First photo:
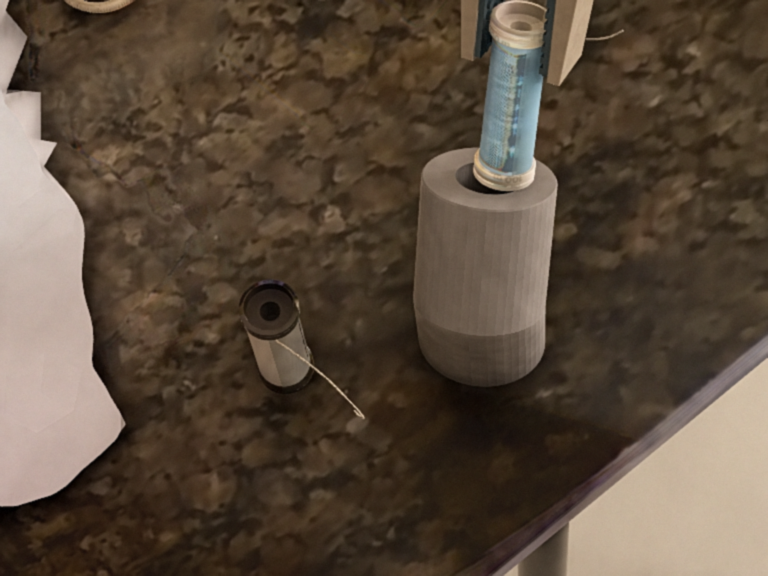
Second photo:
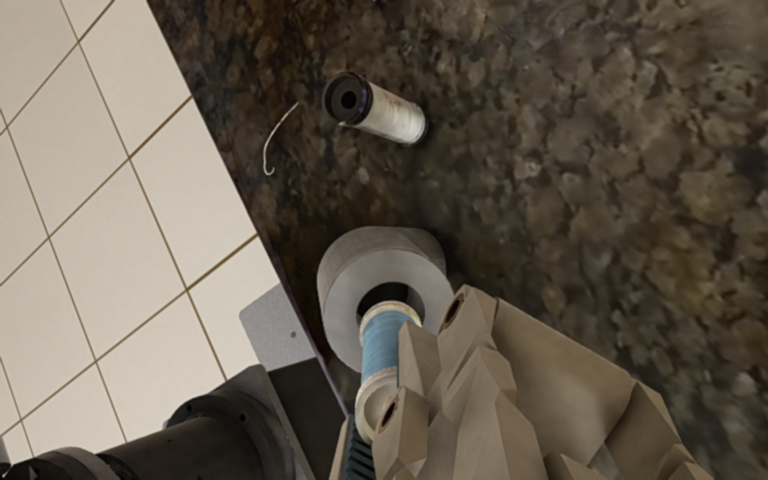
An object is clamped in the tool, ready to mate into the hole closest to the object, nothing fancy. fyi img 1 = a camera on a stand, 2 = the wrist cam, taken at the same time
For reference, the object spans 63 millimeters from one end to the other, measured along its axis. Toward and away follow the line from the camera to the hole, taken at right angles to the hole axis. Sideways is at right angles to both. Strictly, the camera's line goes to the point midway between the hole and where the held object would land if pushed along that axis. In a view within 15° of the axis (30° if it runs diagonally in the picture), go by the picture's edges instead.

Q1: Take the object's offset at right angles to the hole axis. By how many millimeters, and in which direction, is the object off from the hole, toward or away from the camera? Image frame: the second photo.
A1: 3.9 mm away from the camera
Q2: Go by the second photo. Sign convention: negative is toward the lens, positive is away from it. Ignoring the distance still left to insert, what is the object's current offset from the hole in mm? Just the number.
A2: 3.9
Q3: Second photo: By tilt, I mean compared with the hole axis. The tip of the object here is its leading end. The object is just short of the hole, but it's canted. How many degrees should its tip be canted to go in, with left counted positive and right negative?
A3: +7°
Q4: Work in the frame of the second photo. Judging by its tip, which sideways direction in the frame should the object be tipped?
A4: Left
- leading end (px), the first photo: (503, 174)
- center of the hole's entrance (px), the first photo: (489, 177)
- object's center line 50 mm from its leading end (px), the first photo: (518, 45)
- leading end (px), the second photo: (390, 329)
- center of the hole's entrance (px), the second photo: (390, 314)
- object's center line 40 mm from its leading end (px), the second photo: (394, 379)
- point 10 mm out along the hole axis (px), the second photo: (395, 324)
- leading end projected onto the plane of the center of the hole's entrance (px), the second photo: (389, 327)
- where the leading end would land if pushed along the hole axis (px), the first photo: (502, 178)
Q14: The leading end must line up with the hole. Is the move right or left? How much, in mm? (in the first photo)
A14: left, 4.5 mm
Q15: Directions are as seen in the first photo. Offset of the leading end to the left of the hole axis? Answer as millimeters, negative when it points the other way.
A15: -4.5
